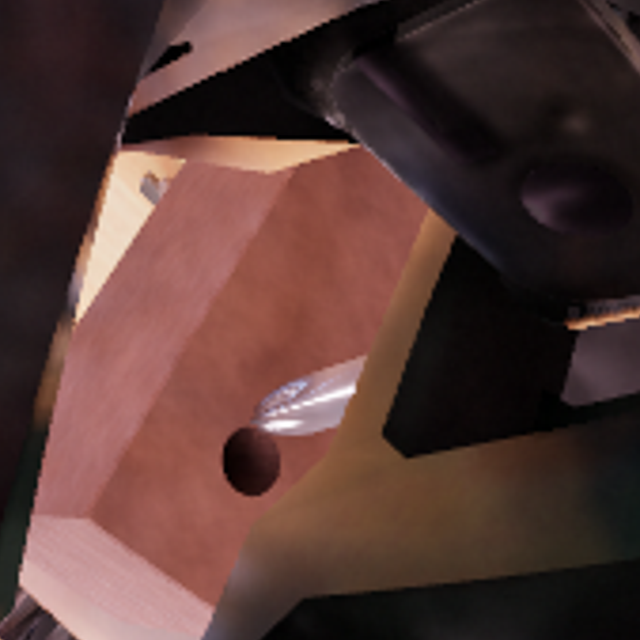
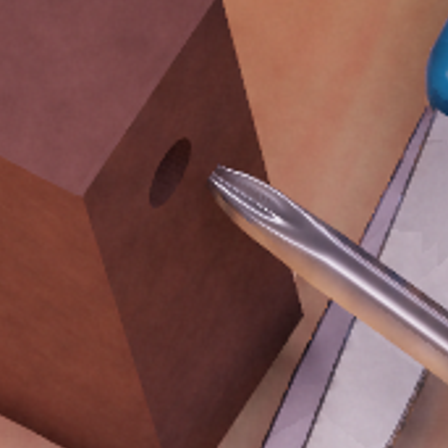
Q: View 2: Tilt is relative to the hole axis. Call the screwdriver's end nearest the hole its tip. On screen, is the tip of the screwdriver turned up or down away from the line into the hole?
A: up

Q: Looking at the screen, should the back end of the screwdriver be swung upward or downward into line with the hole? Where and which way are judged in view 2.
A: upward

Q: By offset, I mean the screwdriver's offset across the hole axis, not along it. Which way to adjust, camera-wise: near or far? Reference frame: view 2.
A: Near.

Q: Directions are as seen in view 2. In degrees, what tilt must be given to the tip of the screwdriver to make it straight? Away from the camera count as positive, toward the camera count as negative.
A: +12.9°

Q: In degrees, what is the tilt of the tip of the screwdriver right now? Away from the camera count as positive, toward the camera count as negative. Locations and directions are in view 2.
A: -12.9°

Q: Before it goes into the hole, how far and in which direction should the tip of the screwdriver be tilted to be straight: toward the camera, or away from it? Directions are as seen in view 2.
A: 12.9° away from the camera

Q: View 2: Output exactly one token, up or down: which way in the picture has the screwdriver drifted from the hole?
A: up

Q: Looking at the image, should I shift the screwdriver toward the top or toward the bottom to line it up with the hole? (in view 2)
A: Shift it toward the bottom of the image.
